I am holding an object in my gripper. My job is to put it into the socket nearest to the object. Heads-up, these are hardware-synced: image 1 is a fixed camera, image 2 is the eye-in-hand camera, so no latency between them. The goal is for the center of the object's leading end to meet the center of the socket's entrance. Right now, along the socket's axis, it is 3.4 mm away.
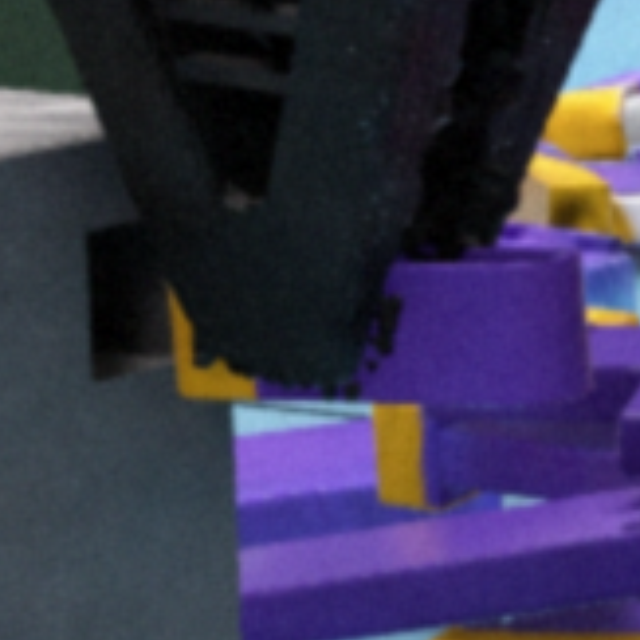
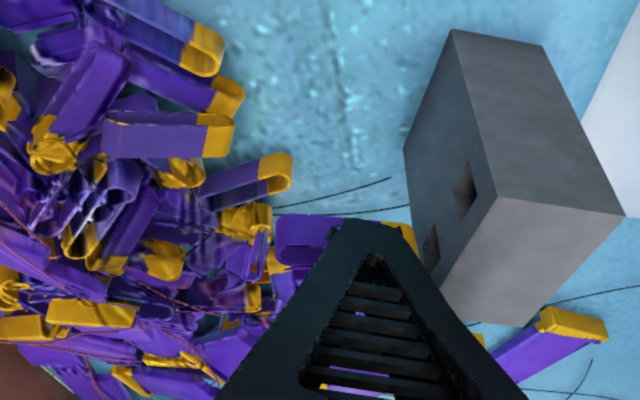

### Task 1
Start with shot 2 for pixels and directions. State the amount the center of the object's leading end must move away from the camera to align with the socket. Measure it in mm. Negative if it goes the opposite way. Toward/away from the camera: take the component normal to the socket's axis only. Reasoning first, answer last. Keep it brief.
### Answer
Shot 2: leading end at x=416, y=249, socket at x=431, y=251
Shot 1: leading end at x=187, y=319, socket at x=135, y=296
Let g be the gap along the axis, d the offset away from shot 2's camera, and s the offset downward in shot 2
s ≈ 0.0 mm
In shot 2 it looks 4.2 mm out along the axis: 0.94 g + 0.33 d = 4.2
In shot 1 it looks 1.3 mm across the axis (down is positive): 0.44 d - 0.9 s = 1.3
Solving: g = 3.4 mm, d = 3.0 mm
=> -3.0
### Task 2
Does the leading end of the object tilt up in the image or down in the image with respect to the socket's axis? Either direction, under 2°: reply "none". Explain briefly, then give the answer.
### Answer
Leading end at x=416, y=249
30 mm back along its center line: x=312, y=241
If it were straight, that would be at x=312, y=235
The difference has a component of 5.8 px down in the image
At about 3.64 px/mm, that's 5.8 / 3.64 = 1.6 mm
Its tail end leans asin(1.6 / 30) = 3° that way, so its leading end points up in the image
=> Up
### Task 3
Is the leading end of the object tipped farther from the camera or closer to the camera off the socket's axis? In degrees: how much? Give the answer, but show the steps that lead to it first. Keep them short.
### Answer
If it were straight, the object would be seen about 72° from end-on
It's seen about 69° from end-on
Its tail end leans 72 - 69 = 3° closer to the camera, so its leading end points farther from the camera
=> Farther, 3°
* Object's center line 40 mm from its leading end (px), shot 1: x=571, y=328
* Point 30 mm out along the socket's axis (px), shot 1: x=421, y=330
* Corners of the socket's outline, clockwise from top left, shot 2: x=435, y=222, x=440, y=257, x=426, y=281, x=422, y=246
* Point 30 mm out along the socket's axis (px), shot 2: x=325, y=236
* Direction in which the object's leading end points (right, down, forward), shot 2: [0.98, 0.09, 0.17]
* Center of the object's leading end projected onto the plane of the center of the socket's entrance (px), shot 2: x=427, y=251
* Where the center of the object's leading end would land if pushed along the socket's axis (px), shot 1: x=156, y=315
